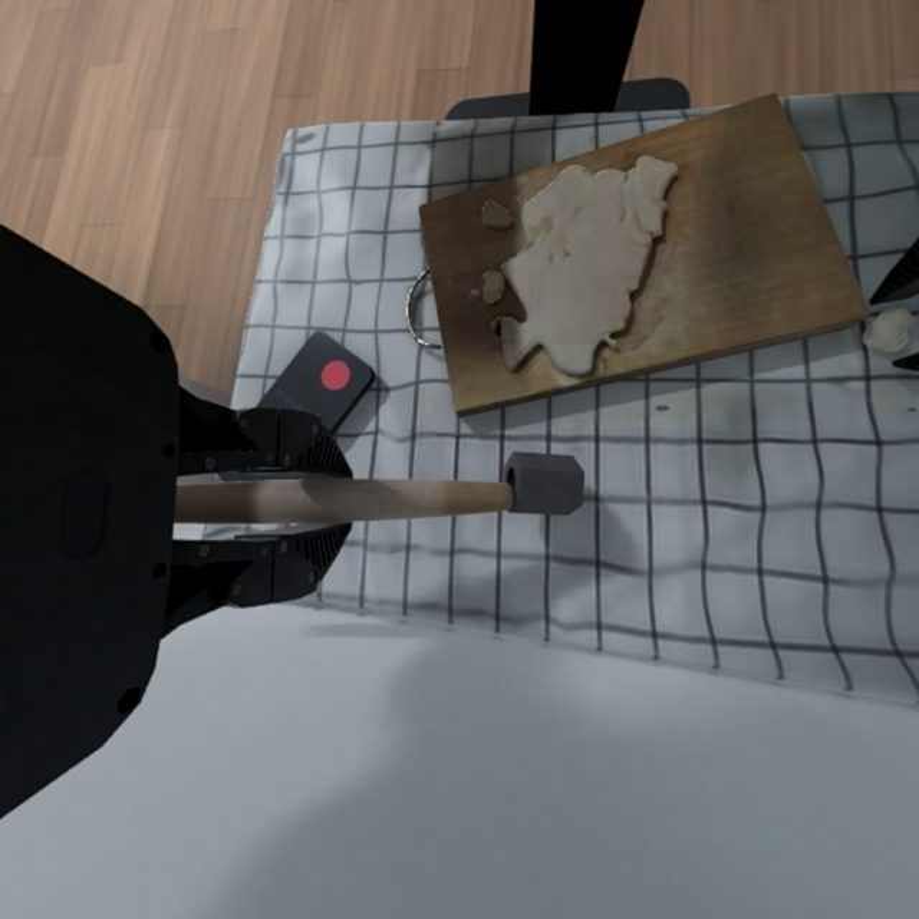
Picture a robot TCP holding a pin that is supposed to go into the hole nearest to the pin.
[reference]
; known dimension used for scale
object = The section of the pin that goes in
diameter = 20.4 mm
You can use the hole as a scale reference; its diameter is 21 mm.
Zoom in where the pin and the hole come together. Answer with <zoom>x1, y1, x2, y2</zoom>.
<zoom>400, 430, 570, 600</zoom>
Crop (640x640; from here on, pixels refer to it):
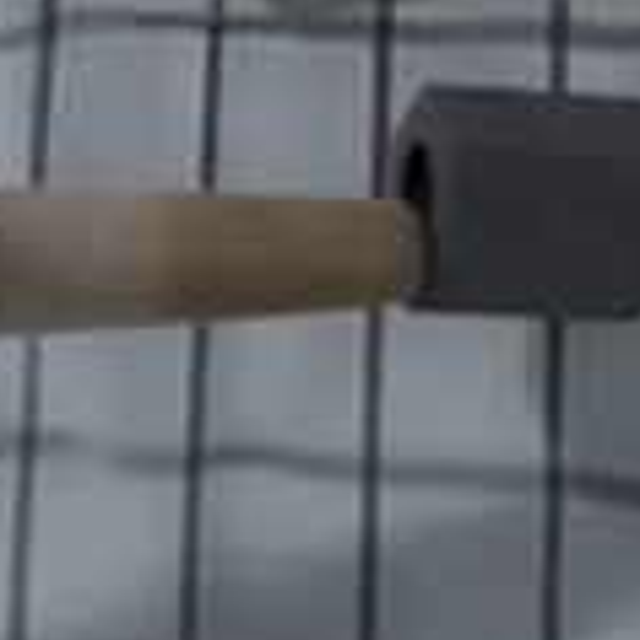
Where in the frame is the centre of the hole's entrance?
(414, 197)
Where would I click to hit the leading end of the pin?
(416, 252)
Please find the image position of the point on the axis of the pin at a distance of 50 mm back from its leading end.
(127, 258)
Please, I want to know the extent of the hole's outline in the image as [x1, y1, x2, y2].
[398, 139, 431, 256]
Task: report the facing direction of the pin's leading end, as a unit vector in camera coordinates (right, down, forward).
[0.99, 0.00, 0.15]
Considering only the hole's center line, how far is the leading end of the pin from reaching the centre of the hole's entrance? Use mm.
1.3 mm
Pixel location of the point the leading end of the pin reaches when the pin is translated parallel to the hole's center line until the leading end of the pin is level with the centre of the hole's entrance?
(423, 252)
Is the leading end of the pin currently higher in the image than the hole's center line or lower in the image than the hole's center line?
Lower
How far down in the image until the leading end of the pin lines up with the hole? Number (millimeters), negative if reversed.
-9.6
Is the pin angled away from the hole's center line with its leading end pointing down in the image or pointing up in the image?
Up
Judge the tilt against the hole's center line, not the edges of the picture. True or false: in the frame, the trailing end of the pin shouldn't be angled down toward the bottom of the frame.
True
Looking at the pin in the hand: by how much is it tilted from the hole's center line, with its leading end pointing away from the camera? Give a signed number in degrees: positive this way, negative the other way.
2
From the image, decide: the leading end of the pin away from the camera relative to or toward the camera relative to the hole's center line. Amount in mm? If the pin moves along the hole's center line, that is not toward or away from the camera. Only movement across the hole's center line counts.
Hard to tell from this view: somewhere between 11.0 mm toward and 4.0 mm away. I'd look again from closer, or from another side.
